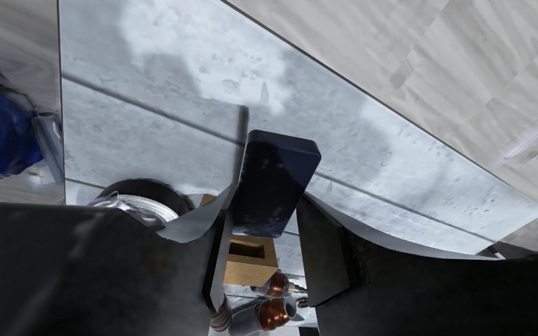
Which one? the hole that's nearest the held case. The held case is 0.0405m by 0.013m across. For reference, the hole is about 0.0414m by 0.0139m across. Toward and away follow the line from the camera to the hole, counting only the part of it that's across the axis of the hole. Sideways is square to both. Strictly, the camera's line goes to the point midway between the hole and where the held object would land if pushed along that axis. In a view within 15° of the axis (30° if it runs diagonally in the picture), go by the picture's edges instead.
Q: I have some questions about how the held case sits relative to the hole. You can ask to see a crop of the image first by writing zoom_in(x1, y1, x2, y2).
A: zoom_in(160, 130, 340, 310)
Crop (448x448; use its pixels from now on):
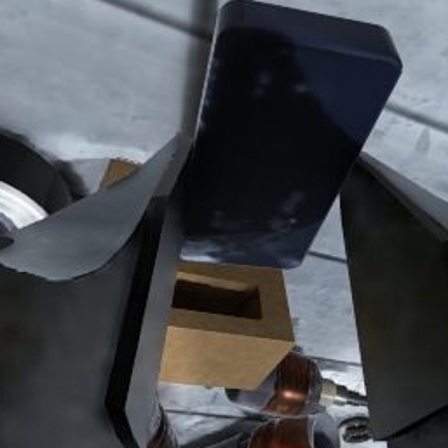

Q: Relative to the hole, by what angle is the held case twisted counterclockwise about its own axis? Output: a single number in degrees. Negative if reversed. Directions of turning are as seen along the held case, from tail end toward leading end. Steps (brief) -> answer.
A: Across its leading end, its midline runs from (178, 242) to (293, 254)
Matched to the hole, that would run from (178, 246) to (292, 251)
So it's rolled about 4° clockwise
So: -4

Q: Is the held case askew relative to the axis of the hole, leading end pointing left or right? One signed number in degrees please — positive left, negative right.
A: -8

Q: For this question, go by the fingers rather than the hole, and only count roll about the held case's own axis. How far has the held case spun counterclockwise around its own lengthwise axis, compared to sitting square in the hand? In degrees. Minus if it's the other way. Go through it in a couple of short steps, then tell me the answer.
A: Across its leading end, its midline runs from (178, 242) to (293, 254)
Square in the fingers, that would run from (178, 241) to (293, 255)
So it's rolled about 1° counterclockwise
So: +1

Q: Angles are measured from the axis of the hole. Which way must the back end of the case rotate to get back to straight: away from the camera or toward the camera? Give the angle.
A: Away from the camera, 13°

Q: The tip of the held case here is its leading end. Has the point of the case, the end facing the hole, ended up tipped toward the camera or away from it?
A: Away from it

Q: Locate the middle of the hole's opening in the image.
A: (207, 294)

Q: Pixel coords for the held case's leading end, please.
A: (237, 248)

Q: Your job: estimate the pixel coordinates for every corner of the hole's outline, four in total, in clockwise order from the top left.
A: (150, 266), (258, 285), (263, 320), (147, 304)

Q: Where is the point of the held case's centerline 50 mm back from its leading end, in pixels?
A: (274, 143)

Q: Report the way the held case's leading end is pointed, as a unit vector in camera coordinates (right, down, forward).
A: [-0.24, 0.75, 0.62]

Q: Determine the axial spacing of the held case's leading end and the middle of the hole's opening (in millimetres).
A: 24.8 mm

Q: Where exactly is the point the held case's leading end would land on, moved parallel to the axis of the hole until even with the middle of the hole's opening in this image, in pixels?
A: (207, 292)

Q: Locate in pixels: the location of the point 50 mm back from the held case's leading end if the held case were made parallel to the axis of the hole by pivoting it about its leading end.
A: (312, 136)

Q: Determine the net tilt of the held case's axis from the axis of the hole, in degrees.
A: 16°
